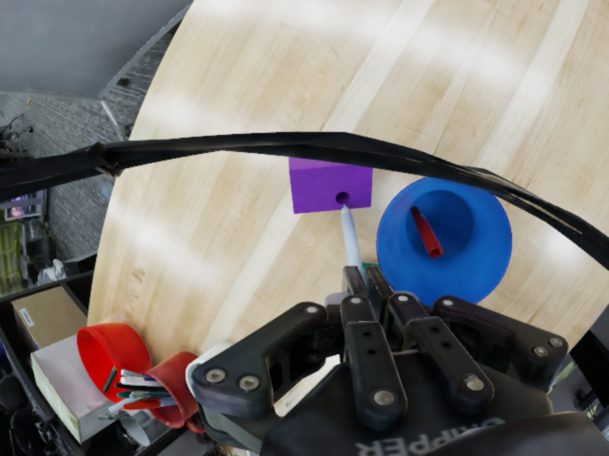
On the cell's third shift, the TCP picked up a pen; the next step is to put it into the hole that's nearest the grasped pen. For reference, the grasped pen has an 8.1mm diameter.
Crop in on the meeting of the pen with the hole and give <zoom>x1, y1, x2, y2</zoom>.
<zoom>290, 150, 390, 250</zoom>
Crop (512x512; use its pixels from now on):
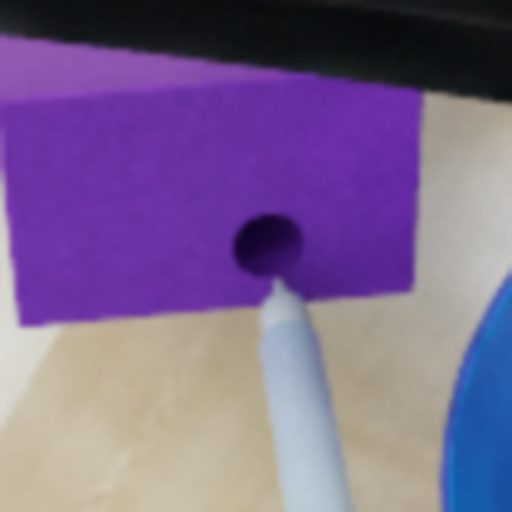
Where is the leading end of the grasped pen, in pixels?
(278, 279)
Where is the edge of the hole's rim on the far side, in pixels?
(277, 275)
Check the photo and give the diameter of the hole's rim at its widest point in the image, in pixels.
73 px
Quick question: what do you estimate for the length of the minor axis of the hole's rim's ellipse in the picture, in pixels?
62 px
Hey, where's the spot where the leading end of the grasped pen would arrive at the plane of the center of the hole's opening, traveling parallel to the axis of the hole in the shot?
(276, 274)
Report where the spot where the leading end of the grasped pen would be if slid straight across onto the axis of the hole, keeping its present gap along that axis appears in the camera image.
(269, 250)
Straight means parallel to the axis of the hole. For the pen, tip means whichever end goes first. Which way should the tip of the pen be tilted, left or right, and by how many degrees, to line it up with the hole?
Left, 4 degrees
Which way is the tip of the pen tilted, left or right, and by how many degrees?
Right, 4 degrees
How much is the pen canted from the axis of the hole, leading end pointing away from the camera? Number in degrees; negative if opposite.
-5
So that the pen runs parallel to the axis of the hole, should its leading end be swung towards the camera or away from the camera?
away
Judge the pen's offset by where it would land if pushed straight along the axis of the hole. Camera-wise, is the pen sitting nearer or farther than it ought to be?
farther
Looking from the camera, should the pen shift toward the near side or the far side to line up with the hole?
Near side
